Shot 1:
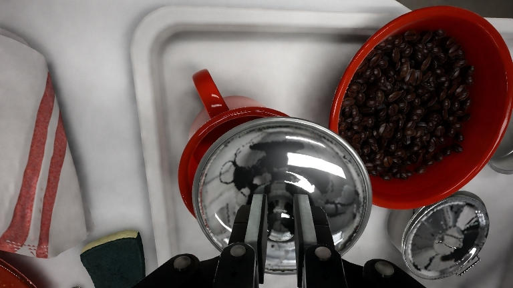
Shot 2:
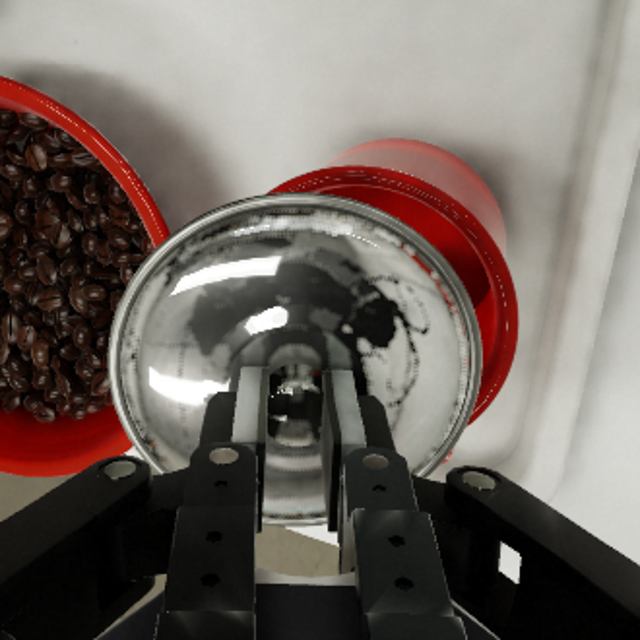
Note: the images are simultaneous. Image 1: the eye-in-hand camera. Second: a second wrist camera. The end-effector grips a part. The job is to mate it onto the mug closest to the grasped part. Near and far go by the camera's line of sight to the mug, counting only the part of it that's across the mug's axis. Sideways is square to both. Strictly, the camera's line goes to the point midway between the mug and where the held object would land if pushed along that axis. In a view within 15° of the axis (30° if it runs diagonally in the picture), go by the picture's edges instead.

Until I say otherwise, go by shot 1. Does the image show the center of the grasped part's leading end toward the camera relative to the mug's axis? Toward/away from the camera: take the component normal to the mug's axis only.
No
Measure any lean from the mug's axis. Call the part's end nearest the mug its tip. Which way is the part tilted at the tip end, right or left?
Right
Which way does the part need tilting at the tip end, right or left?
Left
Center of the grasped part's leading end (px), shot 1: (279, 201)
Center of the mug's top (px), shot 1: (251, 176)
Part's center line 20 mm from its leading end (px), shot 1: (279, 223)
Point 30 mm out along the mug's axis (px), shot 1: (261, 199)
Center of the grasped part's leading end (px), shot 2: (295, 369)
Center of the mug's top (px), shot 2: (356, 324)
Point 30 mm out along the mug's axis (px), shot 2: (333, 370)
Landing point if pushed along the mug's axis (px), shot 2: (326, 318)
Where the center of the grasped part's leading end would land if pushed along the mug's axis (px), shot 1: (265, 175)
